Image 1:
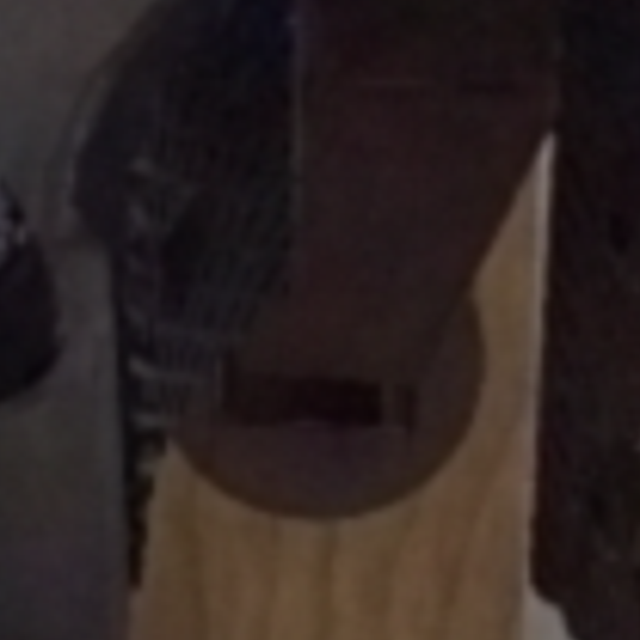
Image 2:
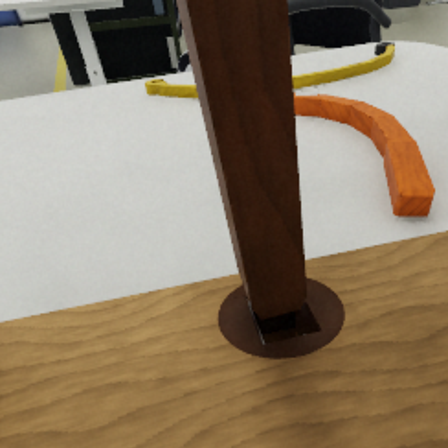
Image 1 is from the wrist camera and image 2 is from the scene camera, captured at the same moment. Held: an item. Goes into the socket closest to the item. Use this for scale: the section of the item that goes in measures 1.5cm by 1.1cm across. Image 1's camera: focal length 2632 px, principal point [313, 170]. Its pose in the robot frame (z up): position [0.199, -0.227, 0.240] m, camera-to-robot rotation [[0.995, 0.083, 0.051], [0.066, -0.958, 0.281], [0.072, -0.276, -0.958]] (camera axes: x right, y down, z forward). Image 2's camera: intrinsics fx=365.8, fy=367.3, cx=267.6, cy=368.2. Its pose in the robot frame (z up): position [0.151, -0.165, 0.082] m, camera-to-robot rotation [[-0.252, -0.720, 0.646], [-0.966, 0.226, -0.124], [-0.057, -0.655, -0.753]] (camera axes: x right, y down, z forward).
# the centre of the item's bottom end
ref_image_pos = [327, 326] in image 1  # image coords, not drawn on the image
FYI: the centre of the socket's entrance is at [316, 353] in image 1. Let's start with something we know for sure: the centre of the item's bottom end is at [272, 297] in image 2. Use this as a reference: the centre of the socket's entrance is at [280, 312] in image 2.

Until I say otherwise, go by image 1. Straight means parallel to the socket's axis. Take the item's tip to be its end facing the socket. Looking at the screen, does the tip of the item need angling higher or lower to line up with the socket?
Higher

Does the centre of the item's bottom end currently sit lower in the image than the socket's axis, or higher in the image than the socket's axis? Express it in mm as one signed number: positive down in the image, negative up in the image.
-1

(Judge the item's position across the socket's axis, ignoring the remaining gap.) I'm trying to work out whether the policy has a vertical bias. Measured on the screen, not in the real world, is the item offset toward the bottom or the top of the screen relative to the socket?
Top

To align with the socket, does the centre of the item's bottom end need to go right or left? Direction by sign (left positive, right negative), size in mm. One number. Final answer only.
1

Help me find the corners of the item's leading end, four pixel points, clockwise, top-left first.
[248, 264], [413, 278], [407, 389], [240, 375]

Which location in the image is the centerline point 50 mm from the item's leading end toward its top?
[408, 99]

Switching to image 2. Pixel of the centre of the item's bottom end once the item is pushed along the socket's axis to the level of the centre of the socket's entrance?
[273, 311]

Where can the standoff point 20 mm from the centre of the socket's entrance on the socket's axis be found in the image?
[277, 226]

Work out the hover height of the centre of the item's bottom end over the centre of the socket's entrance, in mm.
4 mm

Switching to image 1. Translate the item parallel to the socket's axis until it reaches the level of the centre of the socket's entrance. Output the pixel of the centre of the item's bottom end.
[324, 337]

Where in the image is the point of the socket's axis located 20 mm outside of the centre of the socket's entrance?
[335, 297]

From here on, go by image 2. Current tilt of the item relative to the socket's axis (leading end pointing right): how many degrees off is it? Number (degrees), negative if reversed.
4.5

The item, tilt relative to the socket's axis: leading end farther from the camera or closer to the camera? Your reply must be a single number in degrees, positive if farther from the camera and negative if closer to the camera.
-0.1
